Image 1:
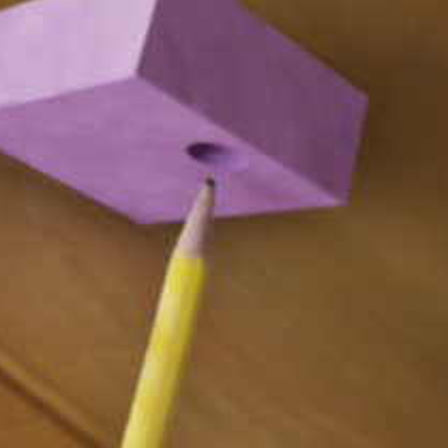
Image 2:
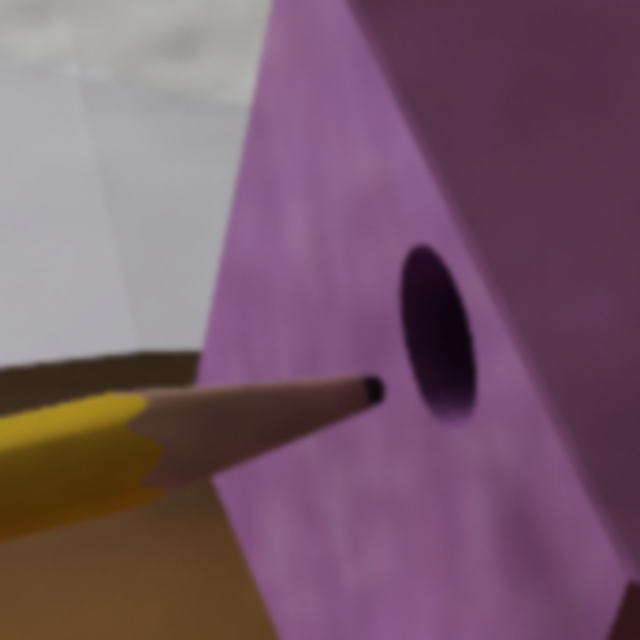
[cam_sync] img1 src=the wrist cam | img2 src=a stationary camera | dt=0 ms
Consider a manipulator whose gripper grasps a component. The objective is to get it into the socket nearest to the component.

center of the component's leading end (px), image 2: (385, 387)
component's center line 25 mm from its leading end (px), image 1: (177, 306)
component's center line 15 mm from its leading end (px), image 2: (159, 442)
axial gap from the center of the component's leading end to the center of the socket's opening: 4 mm
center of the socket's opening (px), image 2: (437, 339)

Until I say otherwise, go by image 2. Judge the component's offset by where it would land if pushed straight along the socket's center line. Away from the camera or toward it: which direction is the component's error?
Away from the camera.

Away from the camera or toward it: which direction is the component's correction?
Toward the camera.
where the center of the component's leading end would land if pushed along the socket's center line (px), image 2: (440, 374)
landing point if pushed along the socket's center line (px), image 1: (215, 160)
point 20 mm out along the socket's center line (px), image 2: (138, 408)
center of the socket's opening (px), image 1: (218, 156)
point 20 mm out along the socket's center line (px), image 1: (193, 257)
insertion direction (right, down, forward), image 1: [0.20, -0.90, 0.39]
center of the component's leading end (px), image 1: (211, 178)

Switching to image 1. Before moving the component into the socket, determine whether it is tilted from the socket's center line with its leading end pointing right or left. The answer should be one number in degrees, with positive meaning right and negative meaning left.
1
